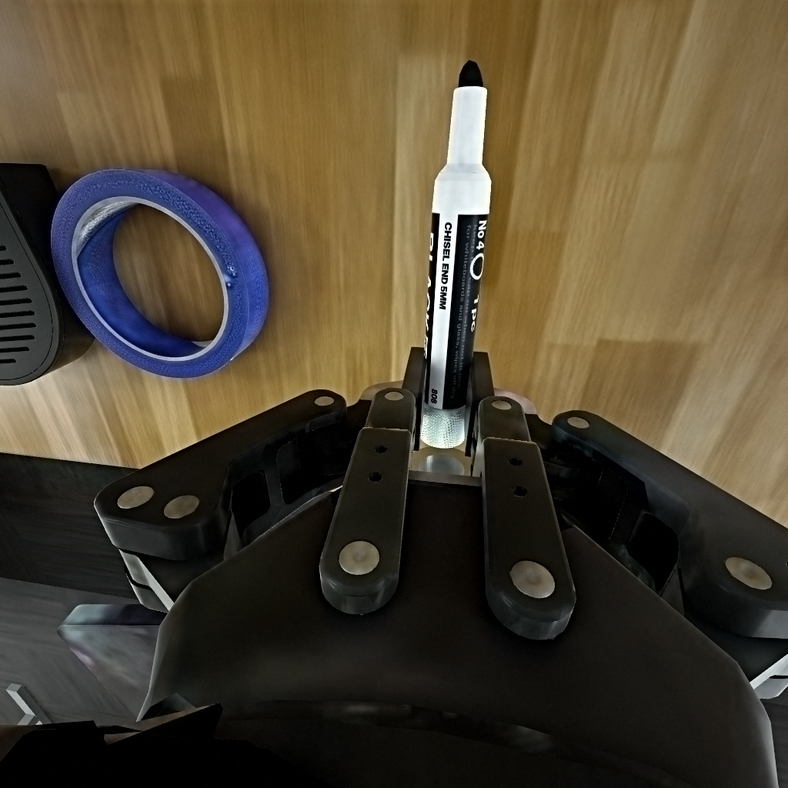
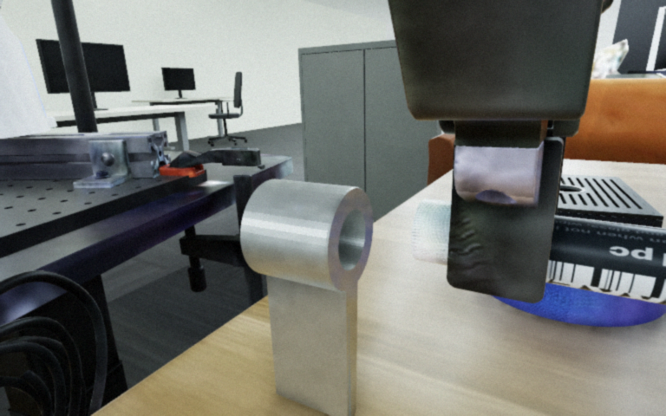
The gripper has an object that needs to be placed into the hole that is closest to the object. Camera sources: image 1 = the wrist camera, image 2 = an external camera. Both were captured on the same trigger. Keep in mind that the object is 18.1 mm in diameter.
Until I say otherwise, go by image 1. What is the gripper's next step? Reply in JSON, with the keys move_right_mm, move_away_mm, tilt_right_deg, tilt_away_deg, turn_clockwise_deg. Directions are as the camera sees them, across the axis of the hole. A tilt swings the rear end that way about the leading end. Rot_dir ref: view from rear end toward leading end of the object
{"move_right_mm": 0.7, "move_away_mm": 6.5, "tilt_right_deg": -1, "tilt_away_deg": 0, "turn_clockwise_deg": 0}
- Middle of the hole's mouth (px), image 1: (441, 468)
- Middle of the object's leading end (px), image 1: (441, 435)
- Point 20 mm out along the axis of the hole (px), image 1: (443, 430)
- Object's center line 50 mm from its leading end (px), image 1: (451, 312)
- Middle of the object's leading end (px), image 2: (420, 229)
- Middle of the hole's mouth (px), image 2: (352, 239)
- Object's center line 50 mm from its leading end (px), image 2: (627, 260)
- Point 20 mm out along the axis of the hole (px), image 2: (413, 249)
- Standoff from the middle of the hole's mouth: 21.9 mm
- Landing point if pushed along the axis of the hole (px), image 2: (353, 219)
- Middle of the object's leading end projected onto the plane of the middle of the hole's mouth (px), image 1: (439, 477)

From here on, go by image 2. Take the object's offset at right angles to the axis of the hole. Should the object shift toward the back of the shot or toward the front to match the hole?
Toward the back

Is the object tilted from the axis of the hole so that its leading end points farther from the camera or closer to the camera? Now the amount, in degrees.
Farther, 0.9°
